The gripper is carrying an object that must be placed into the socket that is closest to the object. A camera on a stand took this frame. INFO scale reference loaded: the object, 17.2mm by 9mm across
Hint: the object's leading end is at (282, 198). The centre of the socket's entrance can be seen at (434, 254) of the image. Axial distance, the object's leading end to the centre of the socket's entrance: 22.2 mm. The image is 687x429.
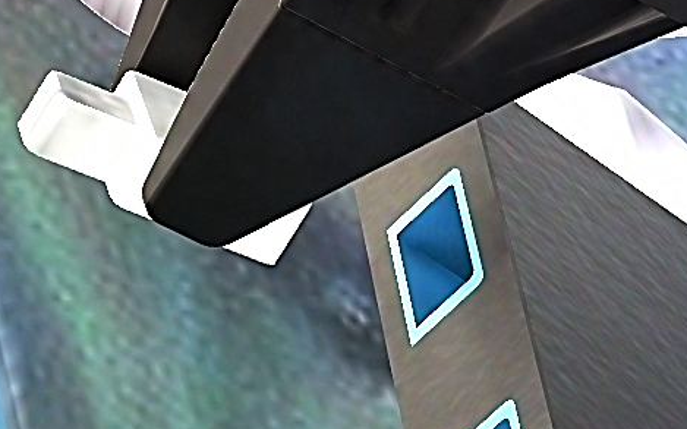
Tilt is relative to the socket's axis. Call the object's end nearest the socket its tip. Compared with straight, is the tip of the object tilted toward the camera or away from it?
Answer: The tip is tilted 2° toward the camera.
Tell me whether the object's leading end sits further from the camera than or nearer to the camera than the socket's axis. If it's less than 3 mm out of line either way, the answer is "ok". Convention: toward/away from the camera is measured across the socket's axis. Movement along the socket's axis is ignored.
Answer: ok
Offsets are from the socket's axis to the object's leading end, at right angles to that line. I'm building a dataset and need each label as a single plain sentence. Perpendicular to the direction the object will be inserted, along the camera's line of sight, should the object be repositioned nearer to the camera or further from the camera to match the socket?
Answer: It should be repositioned further from the camera.
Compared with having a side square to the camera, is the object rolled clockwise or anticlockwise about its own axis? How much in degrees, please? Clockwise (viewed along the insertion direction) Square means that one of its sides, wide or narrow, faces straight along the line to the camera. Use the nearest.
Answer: 24 deg clockwise
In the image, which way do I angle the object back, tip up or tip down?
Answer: Tip down
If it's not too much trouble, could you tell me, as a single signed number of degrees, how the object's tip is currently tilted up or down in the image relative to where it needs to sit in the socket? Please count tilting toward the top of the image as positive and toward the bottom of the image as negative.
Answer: +11°
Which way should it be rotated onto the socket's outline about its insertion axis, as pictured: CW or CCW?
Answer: CW
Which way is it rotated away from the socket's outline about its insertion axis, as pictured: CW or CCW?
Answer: CCW
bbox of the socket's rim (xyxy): [396, 181, 474, 328]
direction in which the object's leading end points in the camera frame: [0.79, 0.35, 0.50]
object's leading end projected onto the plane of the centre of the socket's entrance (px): (421, 290)
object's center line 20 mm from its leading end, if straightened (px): (151, 111)
